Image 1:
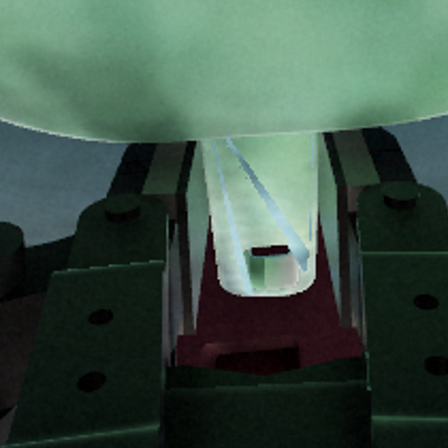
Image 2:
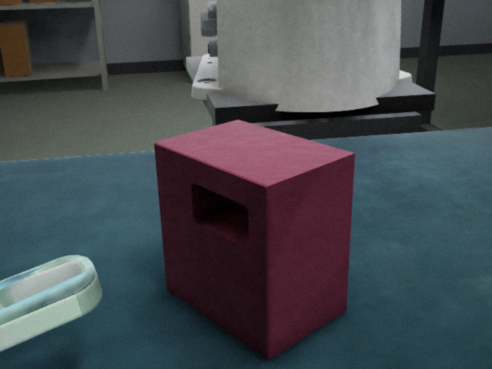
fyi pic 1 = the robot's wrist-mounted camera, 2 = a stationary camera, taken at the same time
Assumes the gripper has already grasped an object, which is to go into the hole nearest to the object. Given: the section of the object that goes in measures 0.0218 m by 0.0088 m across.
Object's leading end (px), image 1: [269, 279]
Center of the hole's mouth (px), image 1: [249, 368]
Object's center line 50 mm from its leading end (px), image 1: [264, 171]
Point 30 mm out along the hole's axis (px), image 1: [221, 345]
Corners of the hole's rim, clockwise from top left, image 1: [200, 344], [297, 334], [302, 394], [200, 404]
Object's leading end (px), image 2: [96, 274]
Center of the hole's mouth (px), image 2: [218, 214]
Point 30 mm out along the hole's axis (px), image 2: [133, 247]
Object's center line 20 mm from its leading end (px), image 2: [27, 302]
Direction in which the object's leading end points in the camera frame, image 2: [0.85, -0.33, 0.42]
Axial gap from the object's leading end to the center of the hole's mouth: 35 mm
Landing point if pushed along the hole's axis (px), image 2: [194, 234]
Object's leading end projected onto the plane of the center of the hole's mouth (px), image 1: [296, 314]
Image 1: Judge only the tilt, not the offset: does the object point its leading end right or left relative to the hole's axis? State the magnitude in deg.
Left, 11°
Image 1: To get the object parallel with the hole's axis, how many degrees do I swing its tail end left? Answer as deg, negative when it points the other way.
11
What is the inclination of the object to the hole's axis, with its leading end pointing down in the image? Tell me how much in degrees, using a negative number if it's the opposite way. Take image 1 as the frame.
8
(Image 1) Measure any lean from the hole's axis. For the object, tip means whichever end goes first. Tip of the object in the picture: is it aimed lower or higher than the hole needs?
lower
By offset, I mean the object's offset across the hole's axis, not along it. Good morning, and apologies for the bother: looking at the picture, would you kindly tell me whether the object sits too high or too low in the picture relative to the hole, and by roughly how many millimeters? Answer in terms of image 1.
Too high, by 12 mm
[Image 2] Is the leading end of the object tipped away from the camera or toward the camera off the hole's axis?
Toward
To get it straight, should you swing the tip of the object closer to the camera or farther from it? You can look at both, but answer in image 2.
farther
